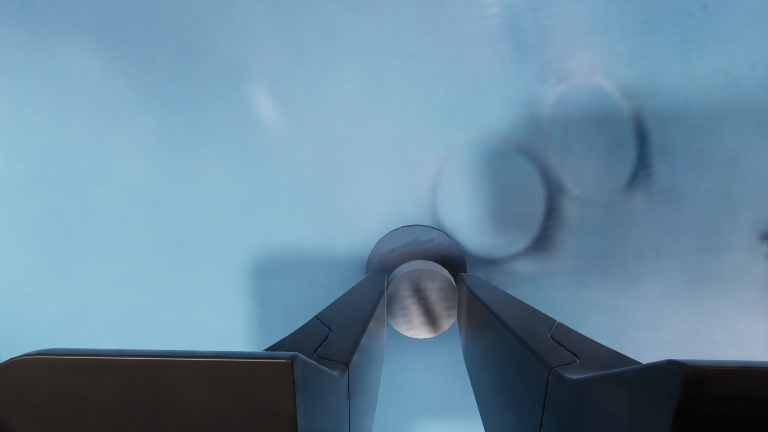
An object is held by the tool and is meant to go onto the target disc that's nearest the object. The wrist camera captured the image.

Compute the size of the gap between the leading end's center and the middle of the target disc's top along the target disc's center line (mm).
9.3

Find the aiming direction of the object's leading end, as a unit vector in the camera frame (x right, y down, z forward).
[0.01, -0.26, 0.97]

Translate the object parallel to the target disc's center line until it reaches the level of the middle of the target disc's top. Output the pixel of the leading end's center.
(418, 279)

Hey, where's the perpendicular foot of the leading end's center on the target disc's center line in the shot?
(418, 288)

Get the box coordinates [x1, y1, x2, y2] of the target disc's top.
[365, 226, 466, 319]

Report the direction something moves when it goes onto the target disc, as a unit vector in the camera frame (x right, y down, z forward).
[0.02, -0.27, 0.96]

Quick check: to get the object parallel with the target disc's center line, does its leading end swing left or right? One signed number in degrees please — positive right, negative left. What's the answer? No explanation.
0

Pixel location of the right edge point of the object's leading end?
(456, 289)

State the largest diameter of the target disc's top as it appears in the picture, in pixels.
102

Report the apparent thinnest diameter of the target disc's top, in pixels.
93

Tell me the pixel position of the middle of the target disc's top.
(416, 274)

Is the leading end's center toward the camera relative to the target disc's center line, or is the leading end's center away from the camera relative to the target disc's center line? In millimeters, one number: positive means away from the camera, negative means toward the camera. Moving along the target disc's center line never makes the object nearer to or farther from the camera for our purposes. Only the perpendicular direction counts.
1.8
